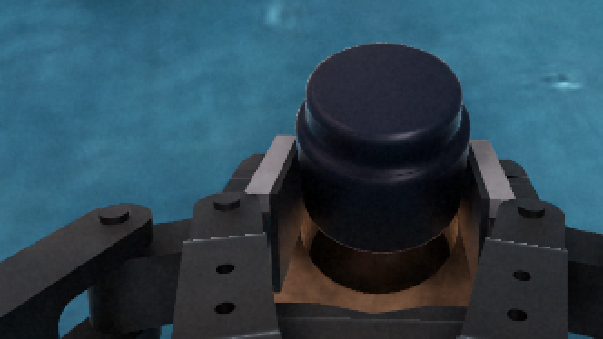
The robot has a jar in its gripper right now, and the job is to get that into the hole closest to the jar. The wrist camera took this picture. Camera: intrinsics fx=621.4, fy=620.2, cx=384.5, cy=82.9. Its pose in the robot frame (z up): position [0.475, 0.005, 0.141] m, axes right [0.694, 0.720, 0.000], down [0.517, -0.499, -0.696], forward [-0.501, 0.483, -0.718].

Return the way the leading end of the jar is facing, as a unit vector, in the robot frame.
[0.08, -0.11, -0.99]
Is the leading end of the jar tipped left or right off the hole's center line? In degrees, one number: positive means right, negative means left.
-1
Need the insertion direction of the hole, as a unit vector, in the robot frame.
[0.00, 0.00, -1.00]
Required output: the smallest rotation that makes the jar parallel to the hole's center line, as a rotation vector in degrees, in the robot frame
[6, 5, 0]
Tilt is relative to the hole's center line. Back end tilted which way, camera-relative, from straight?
Away from the camera.
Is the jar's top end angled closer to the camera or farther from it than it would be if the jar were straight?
It's angled farther from the camera.
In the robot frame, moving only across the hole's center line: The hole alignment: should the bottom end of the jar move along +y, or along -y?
-y
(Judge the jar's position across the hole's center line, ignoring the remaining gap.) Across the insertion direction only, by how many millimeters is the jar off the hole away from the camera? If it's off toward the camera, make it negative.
+2.4 mm
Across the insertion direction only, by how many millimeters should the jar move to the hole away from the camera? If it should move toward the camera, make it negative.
-2.4 mm
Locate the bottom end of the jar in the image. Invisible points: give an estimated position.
(381, 191)
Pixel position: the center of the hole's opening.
(379, 219)
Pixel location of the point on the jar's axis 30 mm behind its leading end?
(383, 100)
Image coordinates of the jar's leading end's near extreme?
(382, 256)
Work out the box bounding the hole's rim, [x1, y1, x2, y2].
[301, 157, 457, 294]
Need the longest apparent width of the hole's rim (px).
157 px
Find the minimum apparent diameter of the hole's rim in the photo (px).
136 px
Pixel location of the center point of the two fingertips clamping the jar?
(382, 182)
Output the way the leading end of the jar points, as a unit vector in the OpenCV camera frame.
[-0.02, 0.79, 0.62]
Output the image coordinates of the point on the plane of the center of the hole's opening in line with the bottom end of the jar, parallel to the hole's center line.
(382, 211)
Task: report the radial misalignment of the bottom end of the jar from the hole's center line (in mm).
2.5 mm
